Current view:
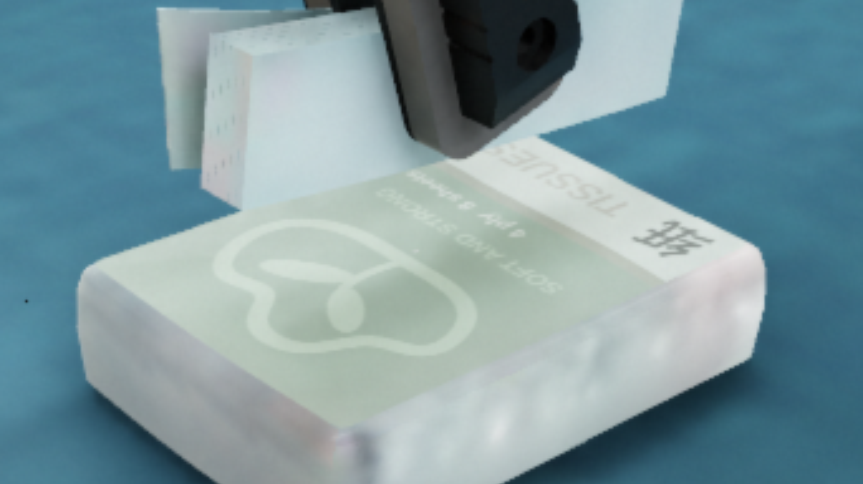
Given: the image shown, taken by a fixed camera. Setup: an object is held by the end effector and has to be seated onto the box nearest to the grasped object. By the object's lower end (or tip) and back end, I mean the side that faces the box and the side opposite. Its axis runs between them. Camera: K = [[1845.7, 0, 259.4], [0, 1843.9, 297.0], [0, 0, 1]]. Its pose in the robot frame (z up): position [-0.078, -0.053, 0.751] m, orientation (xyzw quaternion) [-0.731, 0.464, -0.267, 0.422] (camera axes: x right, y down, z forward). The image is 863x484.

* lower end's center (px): (445, 135)
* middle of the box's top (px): (428, 248)
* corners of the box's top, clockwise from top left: (87, 260), (495, 114), (761, 236), (336, 431)
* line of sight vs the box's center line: 61.6 degrees
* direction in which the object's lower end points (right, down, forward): [-0.06, 0.89, 0.45]
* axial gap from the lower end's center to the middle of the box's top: 15.6 mm
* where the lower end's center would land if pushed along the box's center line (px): (439, 242)

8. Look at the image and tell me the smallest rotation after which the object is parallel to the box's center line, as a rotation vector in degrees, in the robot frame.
[-2, -4, 0]

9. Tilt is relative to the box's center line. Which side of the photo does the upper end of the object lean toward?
The right.

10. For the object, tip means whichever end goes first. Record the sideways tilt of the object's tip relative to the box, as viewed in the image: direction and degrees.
Left, 3.4°

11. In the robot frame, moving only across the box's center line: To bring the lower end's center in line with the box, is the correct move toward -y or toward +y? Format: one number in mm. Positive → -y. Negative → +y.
-0.8

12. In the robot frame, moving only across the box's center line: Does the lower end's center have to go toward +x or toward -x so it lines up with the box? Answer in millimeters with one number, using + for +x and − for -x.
-2.1

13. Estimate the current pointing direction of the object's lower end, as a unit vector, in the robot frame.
[-0.08, 0.04, -1.00]

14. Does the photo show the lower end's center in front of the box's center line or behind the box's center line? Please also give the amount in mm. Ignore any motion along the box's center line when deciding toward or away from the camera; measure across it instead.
1.8 mm behind

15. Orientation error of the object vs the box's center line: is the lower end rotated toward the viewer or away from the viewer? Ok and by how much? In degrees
3.5 degrees toward

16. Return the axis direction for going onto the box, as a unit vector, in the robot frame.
[0.00, 0.00, -1.00]
